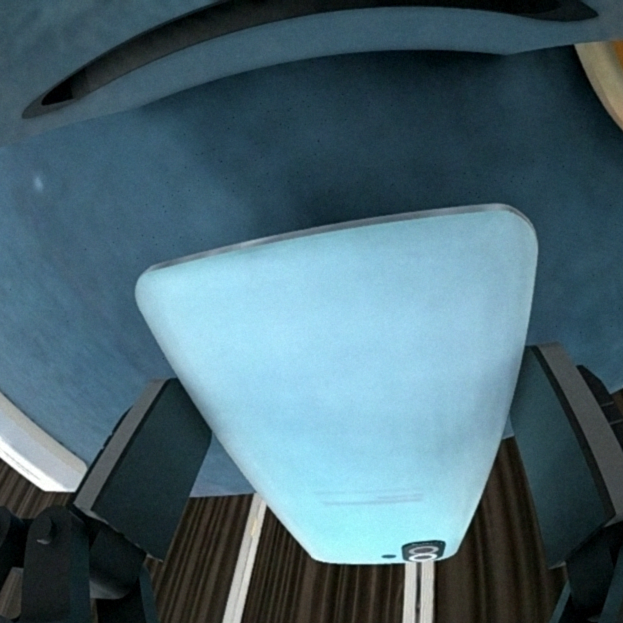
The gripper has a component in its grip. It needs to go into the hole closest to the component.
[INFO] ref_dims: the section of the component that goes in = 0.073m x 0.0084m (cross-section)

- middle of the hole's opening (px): (258, 10)
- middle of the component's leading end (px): (302, 230)
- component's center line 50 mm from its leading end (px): (356, 436)
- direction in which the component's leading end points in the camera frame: [-0.24, -0.82, -0.52]
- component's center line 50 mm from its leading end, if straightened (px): (337, 426)
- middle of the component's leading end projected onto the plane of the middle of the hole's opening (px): (261, 10)
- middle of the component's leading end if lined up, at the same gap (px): (300, 231)
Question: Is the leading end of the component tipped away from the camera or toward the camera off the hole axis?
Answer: away
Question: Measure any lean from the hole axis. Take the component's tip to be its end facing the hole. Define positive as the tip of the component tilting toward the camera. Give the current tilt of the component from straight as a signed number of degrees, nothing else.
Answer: -5
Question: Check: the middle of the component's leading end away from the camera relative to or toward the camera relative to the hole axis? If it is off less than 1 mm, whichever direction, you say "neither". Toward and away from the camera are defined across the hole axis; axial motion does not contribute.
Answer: neither
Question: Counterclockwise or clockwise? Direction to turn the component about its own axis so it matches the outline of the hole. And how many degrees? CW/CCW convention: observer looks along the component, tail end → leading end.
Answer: counterclockwise, 1 degree
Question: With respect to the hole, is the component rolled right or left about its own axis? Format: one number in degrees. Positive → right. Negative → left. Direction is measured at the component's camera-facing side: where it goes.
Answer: 1
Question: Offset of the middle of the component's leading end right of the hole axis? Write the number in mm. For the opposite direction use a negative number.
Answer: 0.3
